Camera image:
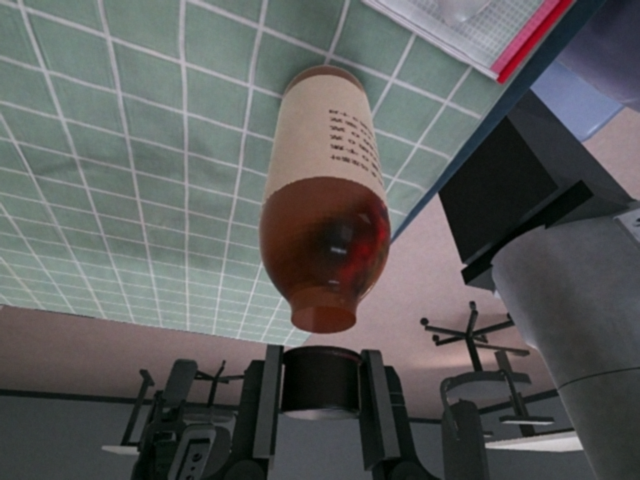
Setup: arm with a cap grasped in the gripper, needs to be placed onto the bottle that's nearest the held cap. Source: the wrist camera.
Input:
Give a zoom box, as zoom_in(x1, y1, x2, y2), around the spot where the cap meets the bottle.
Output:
zoom_in(200, 220, 400, 420)
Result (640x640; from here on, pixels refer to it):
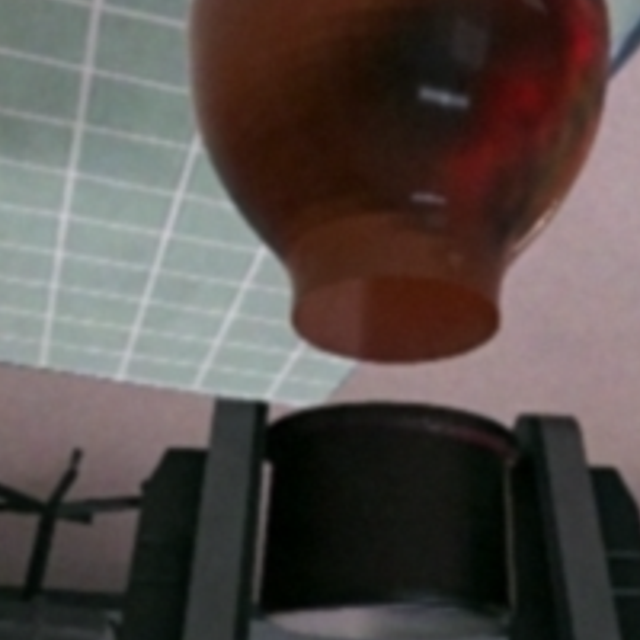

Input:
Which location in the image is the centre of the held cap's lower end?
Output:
x=389, y=441

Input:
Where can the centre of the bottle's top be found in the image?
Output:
x=395, y=323

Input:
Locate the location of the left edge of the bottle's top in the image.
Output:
x=289, y=322

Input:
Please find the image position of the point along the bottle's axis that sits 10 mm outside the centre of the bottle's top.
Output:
x=395, y=403

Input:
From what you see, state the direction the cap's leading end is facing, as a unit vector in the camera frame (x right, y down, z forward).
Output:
[0.02, -0.80, 0.60]

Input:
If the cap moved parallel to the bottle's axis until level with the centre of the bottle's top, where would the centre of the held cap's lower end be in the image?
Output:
x=390, y=369

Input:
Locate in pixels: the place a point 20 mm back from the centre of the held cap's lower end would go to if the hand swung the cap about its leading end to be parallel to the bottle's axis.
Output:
x=387, y=615

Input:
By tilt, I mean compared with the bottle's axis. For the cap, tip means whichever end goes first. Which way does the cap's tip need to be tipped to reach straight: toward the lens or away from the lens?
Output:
Away from the lens, by 2°.

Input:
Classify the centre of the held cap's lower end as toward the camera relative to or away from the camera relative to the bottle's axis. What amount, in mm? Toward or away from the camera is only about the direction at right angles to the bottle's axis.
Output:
away, 15.0 mm

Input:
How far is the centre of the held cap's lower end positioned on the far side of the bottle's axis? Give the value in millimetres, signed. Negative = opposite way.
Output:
15.0
